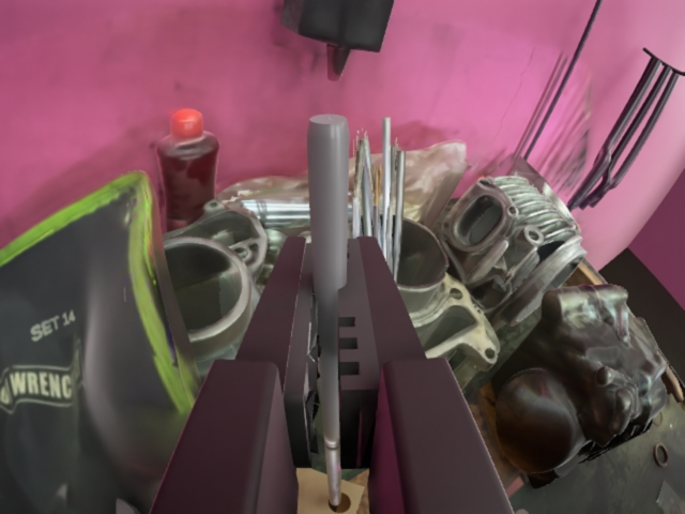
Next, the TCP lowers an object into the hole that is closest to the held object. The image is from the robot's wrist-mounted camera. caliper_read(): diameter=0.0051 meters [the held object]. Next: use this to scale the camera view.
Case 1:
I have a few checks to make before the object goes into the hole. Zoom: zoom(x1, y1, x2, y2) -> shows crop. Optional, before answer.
zoom(280, 404, 390, 514)
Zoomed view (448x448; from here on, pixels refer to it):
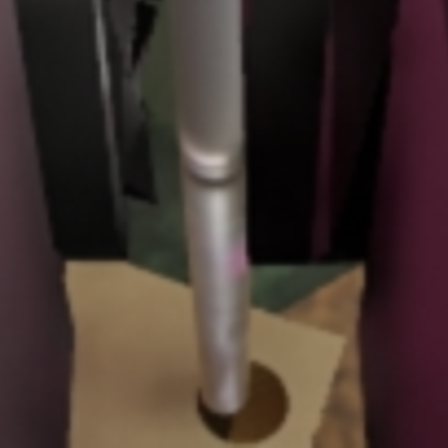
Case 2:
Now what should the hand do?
Tilt the object's back end 12° right and 7° down in the image, pivoting on its leading end. Move the object 3.8 mm right. Then push it straight in.
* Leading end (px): x=224, y=396
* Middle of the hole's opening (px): x=243, y=402
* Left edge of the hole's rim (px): x=196, y=401
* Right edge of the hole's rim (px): x=289, y=403
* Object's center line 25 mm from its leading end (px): x=223, y=345
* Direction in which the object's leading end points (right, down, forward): [-0.01, 0.79, 0.62]
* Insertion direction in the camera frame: [-0.22, 0.69, 0.69]
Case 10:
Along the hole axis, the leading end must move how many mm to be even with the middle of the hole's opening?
Can't tell exactly when looking along the axis: roughly 0 to 17 mm. A look from the side would settle it.
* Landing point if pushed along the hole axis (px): x=211, y=401
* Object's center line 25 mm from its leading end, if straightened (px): x=275, y=374
